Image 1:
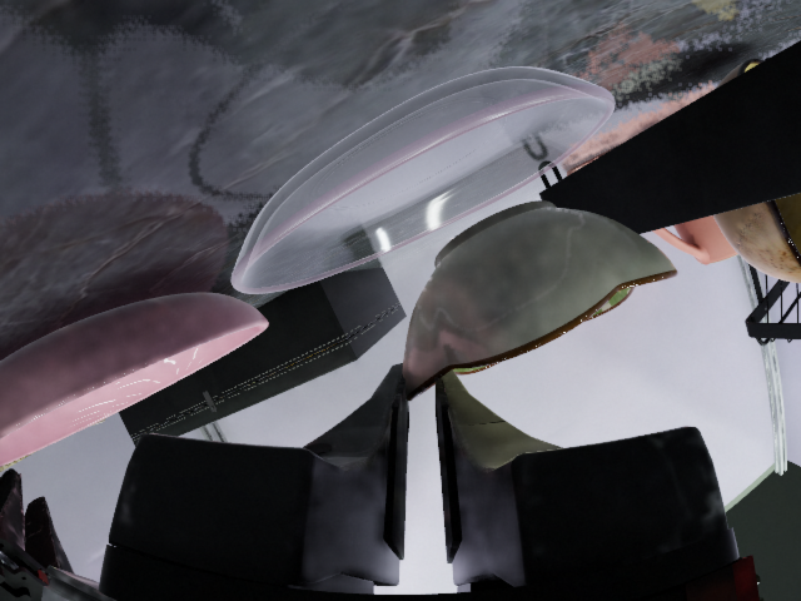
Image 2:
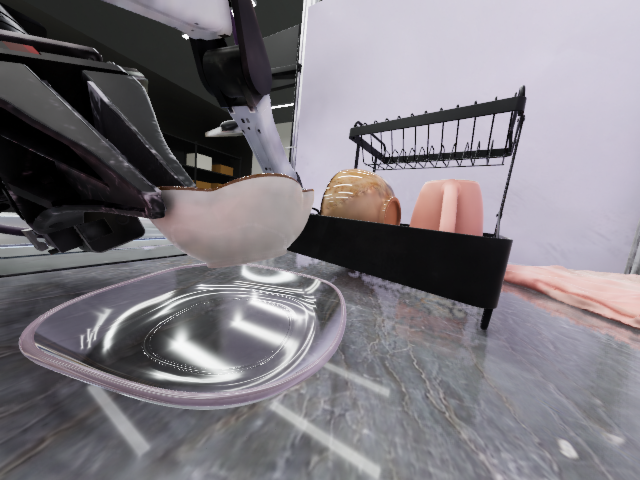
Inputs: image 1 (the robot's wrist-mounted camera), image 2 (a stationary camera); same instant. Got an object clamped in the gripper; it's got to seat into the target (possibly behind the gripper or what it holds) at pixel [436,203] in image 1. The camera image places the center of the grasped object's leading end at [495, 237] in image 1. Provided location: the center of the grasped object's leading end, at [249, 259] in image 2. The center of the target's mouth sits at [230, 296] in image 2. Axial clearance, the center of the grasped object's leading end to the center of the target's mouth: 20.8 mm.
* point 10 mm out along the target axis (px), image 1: [448, 227]
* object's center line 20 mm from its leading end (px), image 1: [519, 285]
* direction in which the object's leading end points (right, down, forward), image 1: [-0.37, -0.90, 0.24]
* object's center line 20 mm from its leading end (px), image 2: [244, 230]
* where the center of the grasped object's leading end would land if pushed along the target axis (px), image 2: [247, 289]
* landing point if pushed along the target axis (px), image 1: [470, 187]
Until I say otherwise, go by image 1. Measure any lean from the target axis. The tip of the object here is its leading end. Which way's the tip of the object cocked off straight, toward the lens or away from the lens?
Away
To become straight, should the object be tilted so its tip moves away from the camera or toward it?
It should be tilted so its tip moves toward the camera.
